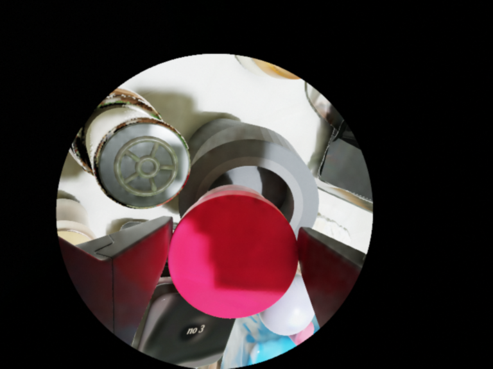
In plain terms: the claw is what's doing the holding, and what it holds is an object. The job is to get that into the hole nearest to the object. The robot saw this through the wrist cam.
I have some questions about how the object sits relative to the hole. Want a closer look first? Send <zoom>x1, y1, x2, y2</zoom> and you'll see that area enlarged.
<zoom>140, 130, 340, 330</zoom>
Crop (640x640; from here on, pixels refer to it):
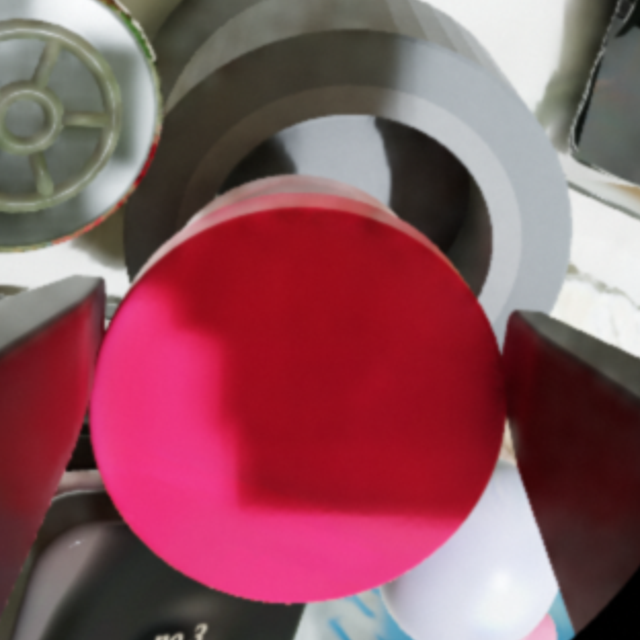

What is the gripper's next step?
Tilt the object's tail end 2 degrees left and 13 degrees to the far side, pivoting on its leading end. Shift the object 9.9 mm right and 6.3 mm to the near side. Then slide it straight in.

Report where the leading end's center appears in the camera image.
[295, 309]

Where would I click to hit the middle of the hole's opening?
[349, 251]

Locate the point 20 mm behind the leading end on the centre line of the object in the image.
[297, 349]

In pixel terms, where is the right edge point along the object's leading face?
[433, 304]

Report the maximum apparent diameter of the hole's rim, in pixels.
288

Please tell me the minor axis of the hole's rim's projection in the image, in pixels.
256

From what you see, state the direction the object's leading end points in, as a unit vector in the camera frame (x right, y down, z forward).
[-0.06, -0.16, 0.98]

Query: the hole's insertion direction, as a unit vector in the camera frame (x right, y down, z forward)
[-0.03, -0.38, 0.92]

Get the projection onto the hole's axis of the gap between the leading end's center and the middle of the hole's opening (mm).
9.7

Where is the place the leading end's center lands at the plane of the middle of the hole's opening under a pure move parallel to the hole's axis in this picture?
[296, 283]
